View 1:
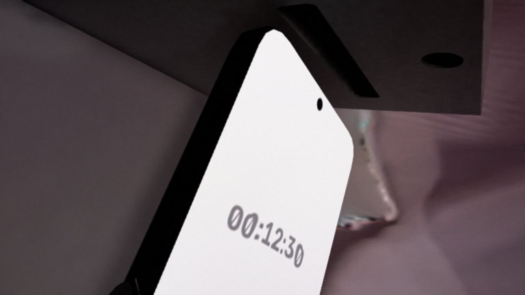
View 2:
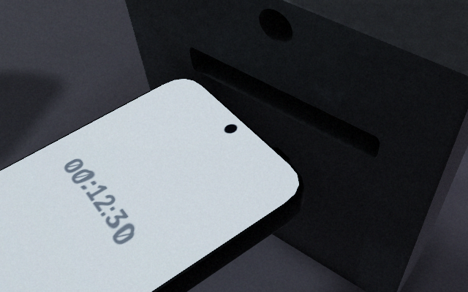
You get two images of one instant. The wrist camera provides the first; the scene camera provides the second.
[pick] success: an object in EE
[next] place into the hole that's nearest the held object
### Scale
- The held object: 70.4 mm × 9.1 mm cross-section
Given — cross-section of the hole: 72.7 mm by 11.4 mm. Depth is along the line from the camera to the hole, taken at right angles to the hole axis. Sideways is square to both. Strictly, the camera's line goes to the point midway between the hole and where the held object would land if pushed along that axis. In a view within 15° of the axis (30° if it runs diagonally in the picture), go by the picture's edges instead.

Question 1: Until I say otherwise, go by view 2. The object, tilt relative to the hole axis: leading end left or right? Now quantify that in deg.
Right, 16.2 deg
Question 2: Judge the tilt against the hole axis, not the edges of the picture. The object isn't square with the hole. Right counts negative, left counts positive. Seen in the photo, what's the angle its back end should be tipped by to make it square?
-16.2°
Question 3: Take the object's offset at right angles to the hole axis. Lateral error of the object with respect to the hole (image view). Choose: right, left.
Left
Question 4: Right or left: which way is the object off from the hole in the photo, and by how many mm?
Left, 0.8 mm
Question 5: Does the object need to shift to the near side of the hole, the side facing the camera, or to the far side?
near
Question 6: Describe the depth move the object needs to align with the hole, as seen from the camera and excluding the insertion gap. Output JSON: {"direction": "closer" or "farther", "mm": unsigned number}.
{"direction": "closer", "mm": 7.5}
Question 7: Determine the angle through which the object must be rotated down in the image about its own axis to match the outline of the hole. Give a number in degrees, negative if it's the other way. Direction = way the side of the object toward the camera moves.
6.0
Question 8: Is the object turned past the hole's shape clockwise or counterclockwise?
counterclockwise
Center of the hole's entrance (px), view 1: (339, 63)
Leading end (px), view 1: (311, 90)
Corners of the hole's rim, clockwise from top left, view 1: (274, 7), (313, 2), (380, 98), (354, 97)
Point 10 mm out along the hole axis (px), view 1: (334, 90)
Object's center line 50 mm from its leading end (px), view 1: (265, 232)
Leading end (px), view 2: (247, 130)
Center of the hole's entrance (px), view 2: (277, 100)
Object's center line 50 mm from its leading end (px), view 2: (112, 210)
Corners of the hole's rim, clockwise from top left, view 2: (188, 45), (380, 138), (376, 161), (192, 69)
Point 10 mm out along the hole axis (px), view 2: (259, 120)
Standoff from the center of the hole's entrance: 11.4 mm
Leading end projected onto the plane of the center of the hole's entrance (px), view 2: (267, 107)
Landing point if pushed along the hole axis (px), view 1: (318, 58)
